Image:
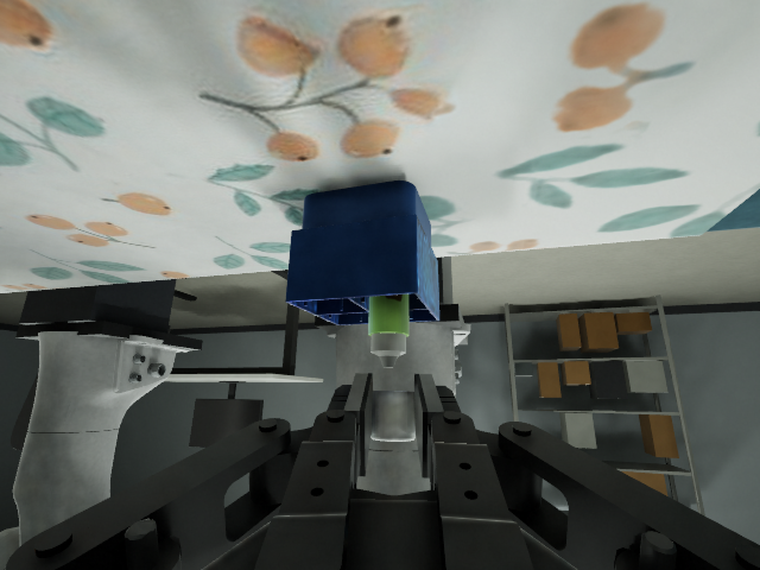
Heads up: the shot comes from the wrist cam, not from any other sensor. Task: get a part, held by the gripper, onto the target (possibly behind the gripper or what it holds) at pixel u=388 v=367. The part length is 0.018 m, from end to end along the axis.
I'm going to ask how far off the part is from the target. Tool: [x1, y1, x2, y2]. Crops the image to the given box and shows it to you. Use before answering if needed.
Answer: [340, 340, 460, 460]
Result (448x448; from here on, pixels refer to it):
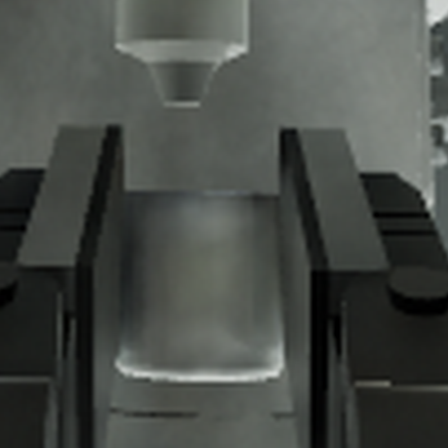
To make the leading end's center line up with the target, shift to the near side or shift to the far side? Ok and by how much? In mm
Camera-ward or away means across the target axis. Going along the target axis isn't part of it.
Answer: Hard to tell from this view: somewhere between 6.0 mm to the near side and 24.0 mm to the far side. A closer look or another angle would help.
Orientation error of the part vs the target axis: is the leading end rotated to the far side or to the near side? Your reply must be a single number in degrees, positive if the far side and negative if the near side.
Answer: 1
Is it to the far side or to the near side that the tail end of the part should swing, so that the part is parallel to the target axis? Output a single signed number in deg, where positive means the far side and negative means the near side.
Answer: 1
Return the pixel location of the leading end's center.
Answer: [200, 194]
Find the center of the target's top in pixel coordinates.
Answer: [182, 104]
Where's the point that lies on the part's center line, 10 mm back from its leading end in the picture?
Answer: [199, 290]
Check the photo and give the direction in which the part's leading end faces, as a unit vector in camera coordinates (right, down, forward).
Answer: [0.01, -0.95, 0.30]
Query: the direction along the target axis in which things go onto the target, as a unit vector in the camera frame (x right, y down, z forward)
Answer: [0.01, -0.96, 0.28]
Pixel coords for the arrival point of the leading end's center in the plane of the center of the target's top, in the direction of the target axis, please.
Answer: [200, 102]
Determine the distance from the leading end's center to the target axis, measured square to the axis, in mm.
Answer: 3.6
